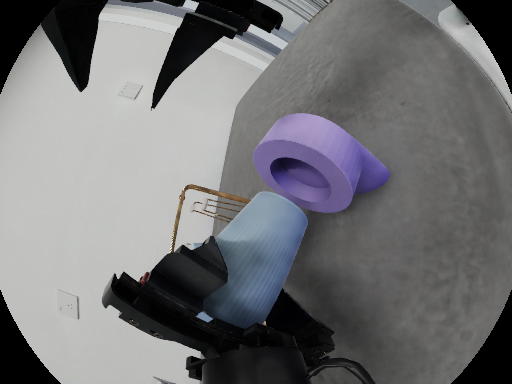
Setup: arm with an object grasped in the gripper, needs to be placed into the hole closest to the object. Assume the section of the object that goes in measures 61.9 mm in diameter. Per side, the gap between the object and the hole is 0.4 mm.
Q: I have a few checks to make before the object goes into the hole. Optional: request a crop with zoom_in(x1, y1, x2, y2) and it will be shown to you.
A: zoom_in(110, 80, 380, 350)
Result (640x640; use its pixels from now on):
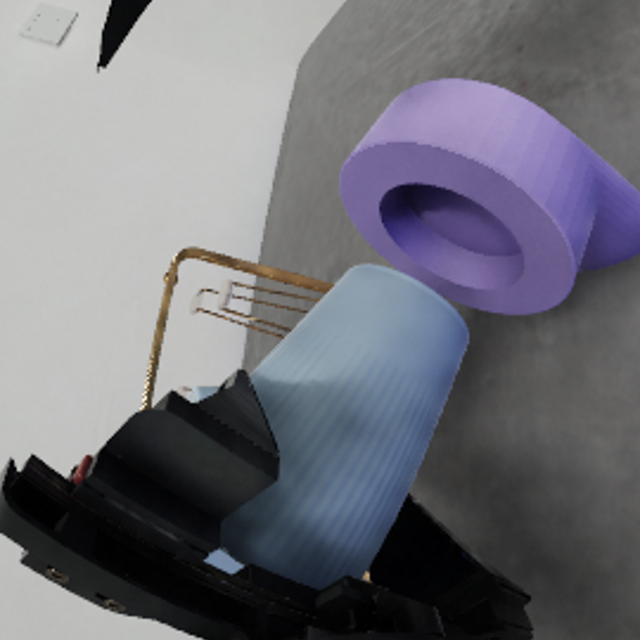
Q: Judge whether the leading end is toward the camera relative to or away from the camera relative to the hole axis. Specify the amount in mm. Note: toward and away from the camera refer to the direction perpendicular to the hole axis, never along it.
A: away, 20.6 mm
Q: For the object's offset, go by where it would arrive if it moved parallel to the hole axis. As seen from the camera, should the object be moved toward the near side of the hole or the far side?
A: near
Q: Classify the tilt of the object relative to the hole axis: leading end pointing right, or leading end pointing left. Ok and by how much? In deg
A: right, 1 deg
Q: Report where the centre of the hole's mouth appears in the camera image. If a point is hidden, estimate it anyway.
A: (449, 241)
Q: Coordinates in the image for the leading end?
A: (407, 308)
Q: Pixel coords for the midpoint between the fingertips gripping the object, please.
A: (311, 431)
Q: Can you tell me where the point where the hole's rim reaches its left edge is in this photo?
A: (379, 203)
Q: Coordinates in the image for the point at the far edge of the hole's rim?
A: (432, 272)
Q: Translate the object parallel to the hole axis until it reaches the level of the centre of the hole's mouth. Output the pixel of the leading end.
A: (434, 260)
